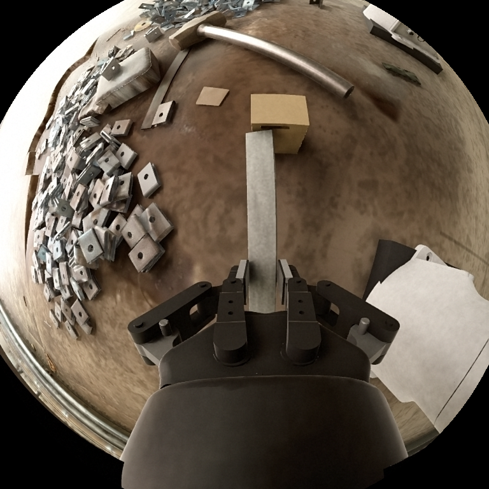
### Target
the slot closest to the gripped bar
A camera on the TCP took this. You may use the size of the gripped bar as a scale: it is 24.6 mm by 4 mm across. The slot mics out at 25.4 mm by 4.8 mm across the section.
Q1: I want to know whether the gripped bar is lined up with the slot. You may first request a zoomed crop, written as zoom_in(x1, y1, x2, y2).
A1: zoom_in(210, 110, 330, 230)
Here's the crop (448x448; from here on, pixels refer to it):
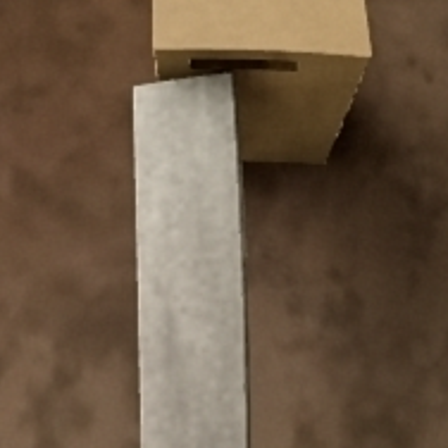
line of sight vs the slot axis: 58.3 degrees

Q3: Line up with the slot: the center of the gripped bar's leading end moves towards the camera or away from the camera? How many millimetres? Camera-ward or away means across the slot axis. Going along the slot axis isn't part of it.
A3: towards, 5.3 mm
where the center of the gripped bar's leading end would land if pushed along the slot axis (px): [184, 75]

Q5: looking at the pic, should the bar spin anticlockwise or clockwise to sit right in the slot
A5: clockwise

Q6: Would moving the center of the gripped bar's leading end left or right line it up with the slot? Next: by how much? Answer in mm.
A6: right, 14.2 mm

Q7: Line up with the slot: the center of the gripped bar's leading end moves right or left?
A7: right
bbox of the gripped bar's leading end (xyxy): [132, 70, 237, 92]
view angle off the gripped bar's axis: 62.8 degrees
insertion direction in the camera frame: [0.01, -1.00, -0.07]
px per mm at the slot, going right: 4.4
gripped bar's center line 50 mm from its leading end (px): [191, 280]
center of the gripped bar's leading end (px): [184, 81]

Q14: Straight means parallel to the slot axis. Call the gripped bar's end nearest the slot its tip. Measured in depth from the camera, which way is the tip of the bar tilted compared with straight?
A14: Toward the camera

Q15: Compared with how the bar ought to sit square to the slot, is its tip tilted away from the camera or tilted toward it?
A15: Toward it

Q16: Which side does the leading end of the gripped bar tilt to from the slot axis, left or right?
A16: left
